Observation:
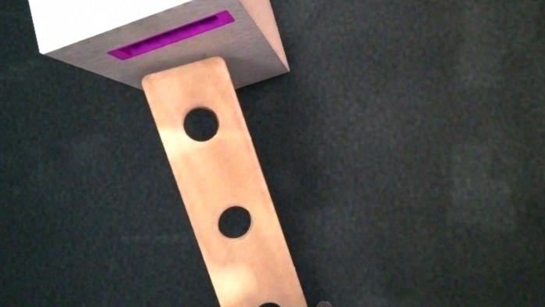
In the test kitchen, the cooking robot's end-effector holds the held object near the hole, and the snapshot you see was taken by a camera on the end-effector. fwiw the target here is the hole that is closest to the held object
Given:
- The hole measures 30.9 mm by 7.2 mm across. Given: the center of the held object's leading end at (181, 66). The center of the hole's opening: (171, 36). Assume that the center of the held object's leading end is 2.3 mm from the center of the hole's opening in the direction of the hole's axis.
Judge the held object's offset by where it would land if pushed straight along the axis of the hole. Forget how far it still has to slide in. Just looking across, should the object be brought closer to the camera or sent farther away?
closer
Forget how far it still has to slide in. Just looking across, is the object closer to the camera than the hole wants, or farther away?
farther away
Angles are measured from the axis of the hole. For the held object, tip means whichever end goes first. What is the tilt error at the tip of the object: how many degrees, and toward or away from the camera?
9° toward the camera
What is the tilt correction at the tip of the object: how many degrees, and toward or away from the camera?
9° away from the camera
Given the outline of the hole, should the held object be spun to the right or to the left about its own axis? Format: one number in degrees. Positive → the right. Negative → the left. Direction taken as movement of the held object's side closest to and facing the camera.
-22
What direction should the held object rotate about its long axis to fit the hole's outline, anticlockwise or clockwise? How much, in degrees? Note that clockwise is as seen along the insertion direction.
22° anticlockwise
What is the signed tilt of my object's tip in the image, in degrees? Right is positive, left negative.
-5°
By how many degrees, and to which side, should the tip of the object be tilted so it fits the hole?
5° to the right
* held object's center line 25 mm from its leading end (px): (205, 135)
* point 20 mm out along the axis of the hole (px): (188, 100)
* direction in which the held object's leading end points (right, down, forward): [-0.32, -0.95, -0.06]
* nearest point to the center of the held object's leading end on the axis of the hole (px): (173, 43)
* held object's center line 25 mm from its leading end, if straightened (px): (199, 135)
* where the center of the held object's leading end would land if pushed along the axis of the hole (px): (180, 60)
